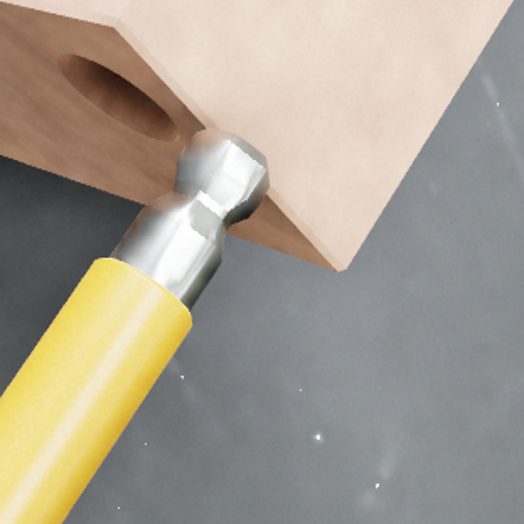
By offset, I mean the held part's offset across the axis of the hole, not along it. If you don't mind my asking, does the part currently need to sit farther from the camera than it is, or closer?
farther

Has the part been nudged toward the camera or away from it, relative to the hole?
Toward it

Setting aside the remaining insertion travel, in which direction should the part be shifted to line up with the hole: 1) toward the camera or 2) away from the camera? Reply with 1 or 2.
2

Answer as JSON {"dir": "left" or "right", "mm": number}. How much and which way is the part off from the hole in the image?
{"dir": "right", "mm": 9.0}

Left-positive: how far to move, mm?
9.0 mm

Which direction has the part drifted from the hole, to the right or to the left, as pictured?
It has drifted to the right.

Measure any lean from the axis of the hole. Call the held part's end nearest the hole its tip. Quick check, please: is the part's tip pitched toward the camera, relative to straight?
No

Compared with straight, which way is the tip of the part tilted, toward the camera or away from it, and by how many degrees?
Away from the camera, 2°
